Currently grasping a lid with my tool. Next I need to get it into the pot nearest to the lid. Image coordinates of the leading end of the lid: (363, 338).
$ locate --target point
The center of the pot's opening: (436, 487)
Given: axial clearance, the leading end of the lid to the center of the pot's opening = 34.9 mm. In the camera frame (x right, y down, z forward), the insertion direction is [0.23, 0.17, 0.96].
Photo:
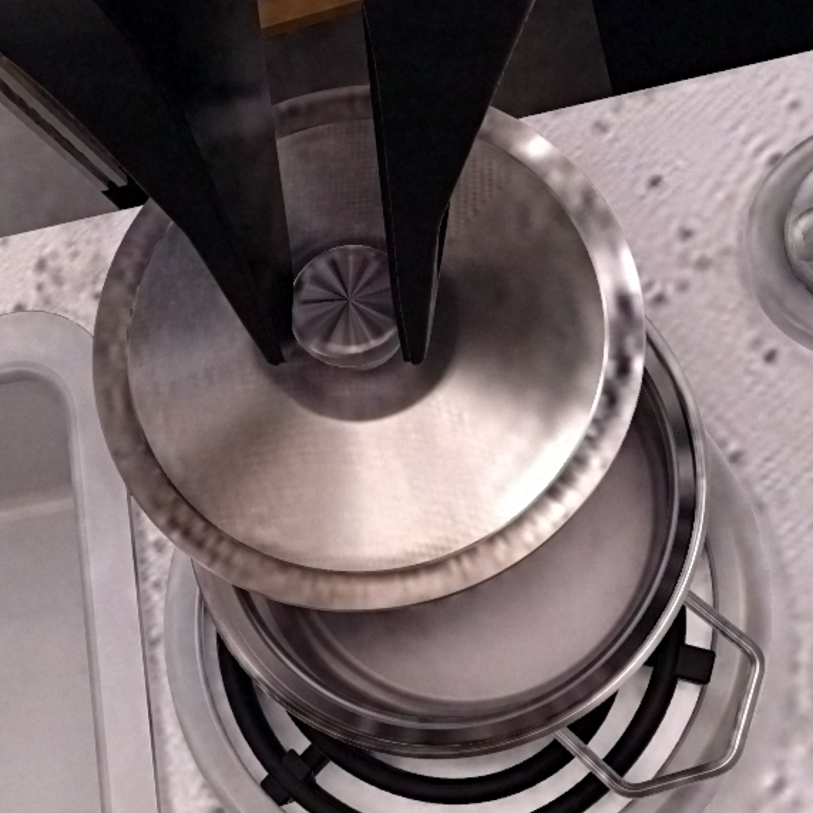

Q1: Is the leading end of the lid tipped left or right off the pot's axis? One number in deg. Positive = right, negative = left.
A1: -7

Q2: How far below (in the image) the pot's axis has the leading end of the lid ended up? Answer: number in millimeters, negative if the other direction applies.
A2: -19.3

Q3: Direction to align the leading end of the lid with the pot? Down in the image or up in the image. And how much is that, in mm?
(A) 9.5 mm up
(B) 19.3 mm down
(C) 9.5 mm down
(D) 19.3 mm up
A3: B

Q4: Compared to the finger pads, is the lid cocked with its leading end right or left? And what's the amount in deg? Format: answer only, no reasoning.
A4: right, 1°

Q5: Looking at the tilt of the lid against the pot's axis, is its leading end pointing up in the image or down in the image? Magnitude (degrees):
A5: down, 4°

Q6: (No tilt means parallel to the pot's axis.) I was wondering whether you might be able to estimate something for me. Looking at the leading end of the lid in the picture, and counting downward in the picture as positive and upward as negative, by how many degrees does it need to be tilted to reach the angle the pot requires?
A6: -4°

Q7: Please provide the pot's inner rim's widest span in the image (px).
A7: 515 px

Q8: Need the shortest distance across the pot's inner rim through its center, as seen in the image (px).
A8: 490 px

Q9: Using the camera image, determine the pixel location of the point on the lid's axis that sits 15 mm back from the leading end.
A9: (351, 304)

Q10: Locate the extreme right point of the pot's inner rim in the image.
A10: (698, 474)

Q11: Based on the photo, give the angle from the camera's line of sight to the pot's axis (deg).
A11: 17°

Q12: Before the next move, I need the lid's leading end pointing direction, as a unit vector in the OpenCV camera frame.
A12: [0.11, 0.23, 0.97]

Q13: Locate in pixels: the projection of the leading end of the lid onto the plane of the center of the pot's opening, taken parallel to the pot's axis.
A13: (411, 390)
